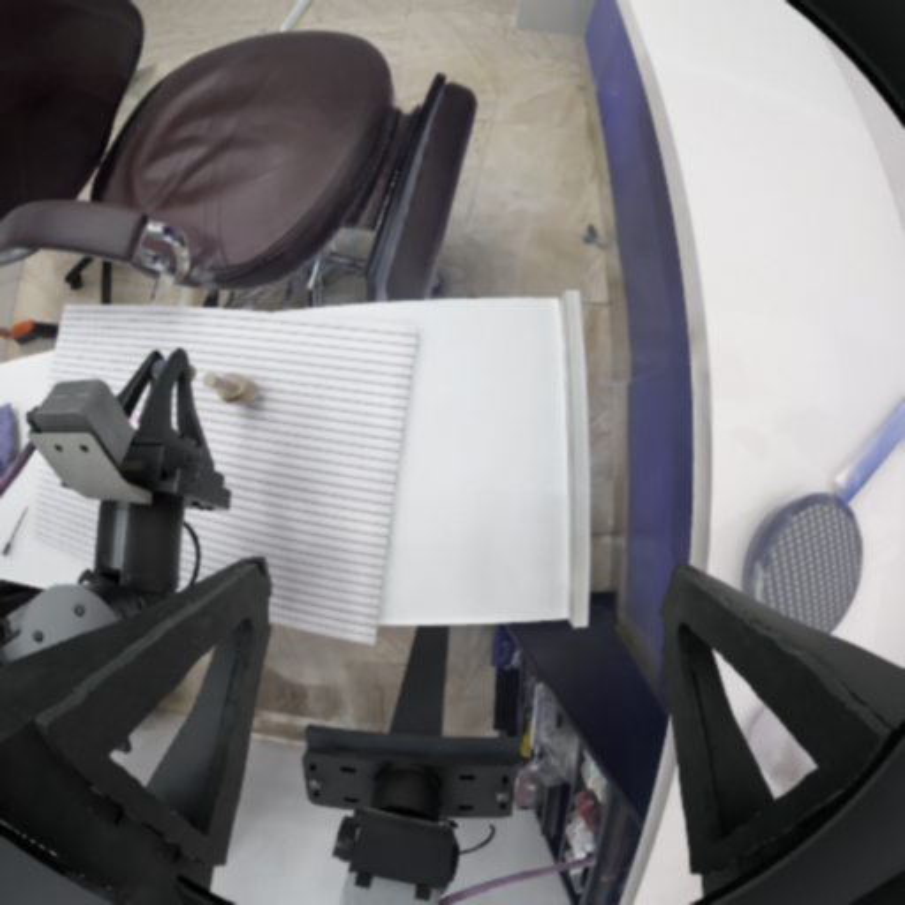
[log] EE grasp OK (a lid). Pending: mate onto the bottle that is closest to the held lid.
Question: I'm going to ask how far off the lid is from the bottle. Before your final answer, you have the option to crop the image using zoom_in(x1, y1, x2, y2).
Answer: zoom_in(100, 300, 280, 480)
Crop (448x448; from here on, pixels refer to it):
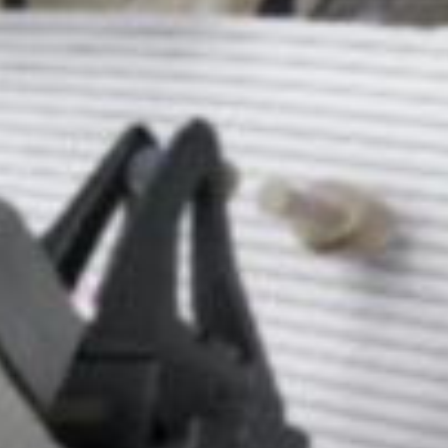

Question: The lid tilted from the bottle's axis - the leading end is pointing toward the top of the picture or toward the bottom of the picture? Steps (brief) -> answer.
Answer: Leading end at [218, 182]
30 mm back along its center line: [163, 174]
If it were straight, that would be at [161, 164]
The difference has a component of 8.8 px toward the bottom of the picture
At about 3.69 px/mm, that's 8.8 / 3.69 = 2.4 mm
Its tail end leans asin(2.4 / 30) = 5° that way, so its leading end points toward the top of the picture
Final answer: up

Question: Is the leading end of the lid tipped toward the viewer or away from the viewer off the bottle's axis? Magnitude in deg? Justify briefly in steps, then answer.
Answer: Leading end at [218, 182]
30 mm back along its center line: [163, 174]
If it were straight, that would be at [161, 164]
The difference has a component of 3.8 px toward the viewer
At about 2.75 px/mm, that's 3.8 / 2.75 = 1.4 mm
Its tail end leans asin(1.4 / 30) = 3° that way, so its leading end points away from the viewer
Final answer: away, 3°

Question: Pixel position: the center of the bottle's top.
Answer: [271, 198]

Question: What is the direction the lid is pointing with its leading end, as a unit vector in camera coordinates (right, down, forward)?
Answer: [0.00, -0.07, 1.00]

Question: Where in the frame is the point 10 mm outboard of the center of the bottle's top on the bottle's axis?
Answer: [255, 193]

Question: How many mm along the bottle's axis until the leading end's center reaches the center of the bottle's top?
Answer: Can't tell exactly from this far: about 12 to 52 mm. A closer look would help.

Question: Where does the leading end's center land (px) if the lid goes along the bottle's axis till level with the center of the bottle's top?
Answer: [271, 199]
